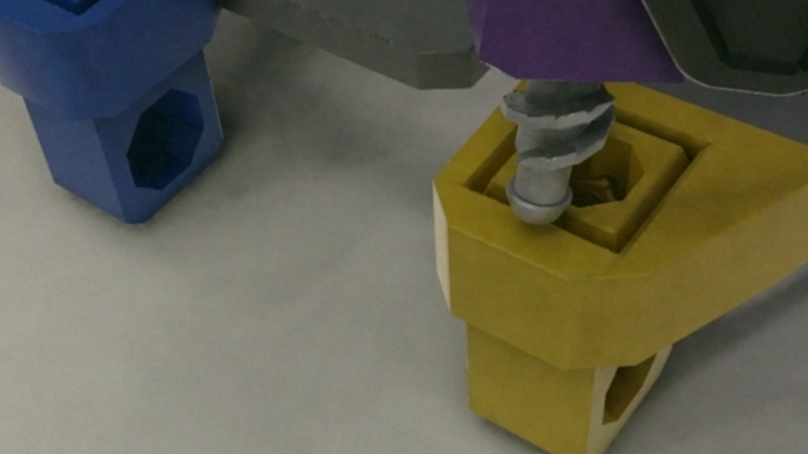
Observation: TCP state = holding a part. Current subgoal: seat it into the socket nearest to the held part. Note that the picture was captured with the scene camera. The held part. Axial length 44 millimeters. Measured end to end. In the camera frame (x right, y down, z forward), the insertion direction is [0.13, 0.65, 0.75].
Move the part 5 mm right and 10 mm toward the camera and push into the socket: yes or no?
No. That move goes the wrong way. Swing the part's rear end 8 deg left and 8 deg toward the camera, pivoting on its leading end. Shift the part 5 mm right and 10 mm away from the camera. Then push it straight in.

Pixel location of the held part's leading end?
[534, 210]

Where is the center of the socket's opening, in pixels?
[586, 162]

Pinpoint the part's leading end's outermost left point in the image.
[505, 206]

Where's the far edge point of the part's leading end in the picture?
[535, 193]

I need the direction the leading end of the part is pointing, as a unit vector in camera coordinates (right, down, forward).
[-0.04, 0.73, 0.68]

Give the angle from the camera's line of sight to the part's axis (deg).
52 deg

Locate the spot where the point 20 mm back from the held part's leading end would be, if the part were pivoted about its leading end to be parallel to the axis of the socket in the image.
[540, 66]

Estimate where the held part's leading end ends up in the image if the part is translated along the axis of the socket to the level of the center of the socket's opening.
[534, 224]
